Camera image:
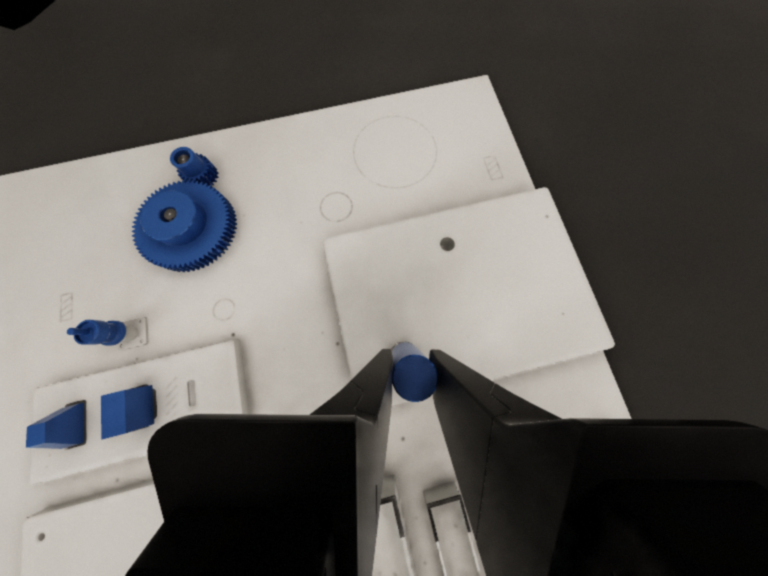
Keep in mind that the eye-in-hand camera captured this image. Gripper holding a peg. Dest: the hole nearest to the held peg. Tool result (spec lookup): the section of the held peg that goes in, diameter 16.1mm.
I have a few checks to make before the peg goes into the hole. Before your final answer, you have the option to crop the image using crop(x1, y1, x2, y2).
crop(360, 310, 460, 410)
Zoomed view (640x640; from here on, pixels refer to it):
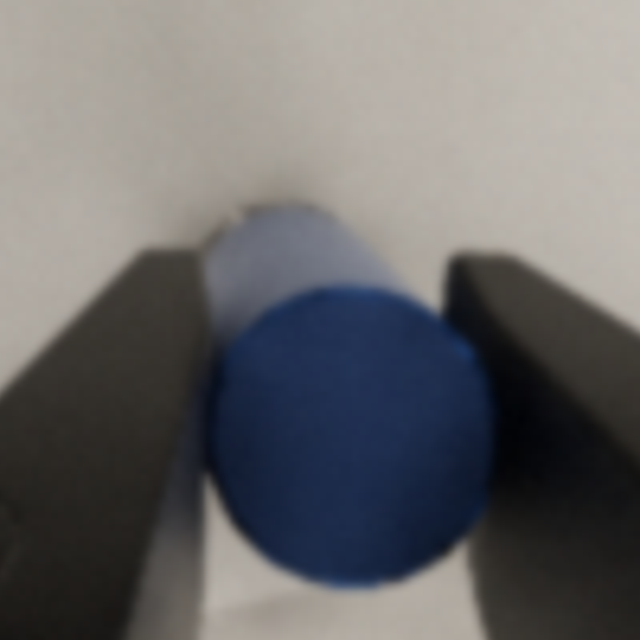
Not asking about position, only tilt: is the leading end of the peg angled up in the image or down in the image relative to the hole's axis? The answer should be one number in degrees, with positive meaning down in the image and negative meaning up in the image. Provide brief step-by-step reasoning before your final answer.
Leading end at (290, 302)
50 mm back along its center line: (352, 433)
If it were straight, that would be at (359, 345)
The difference has a component of 88.2 px down in the image
At about 19.26 px/mm, that's 88.2 / 19.26 = 4.6 mm
Its rear end leans asin(4.6 / 50) = 5° that way, so its leading end points up in the image
So: -5
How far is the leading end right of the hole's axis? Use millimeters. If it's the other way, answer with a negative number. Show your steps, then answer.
Leading end at (290, 302), hole at (284, 297)
Gap along the axis ≈ 7.6 mm
Pushed straight in, it lands at (284, 298)
Its miss has a component of 0.1 px right
Scale that way ≈ 11.29 px/mm
Offset = 0.1 / 11.29 = 0.0 mm
So: 0.0
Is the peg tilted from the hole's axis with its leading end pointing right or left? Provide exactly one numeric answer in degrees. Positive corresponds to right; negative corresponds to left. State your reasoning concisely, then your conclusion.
Leading end at (290, 302)
50 mm back along its center line: (352, 433)
If it were straight, that would be at (359, 345)
The difference has a component of 8.6 px left
At about 18.43 px/mm, that's 8.6 / 18.43 = 0.5 mm
Its rear end leans asin(0.5 / 50) = 1° that way, so its leading end points right
So: 1
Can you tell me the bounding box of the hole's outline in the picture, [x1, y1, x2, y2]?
[189, 200, 378, 396]
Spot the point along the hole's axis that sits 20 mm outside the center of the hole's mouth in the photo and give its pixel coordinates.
(302, 308)
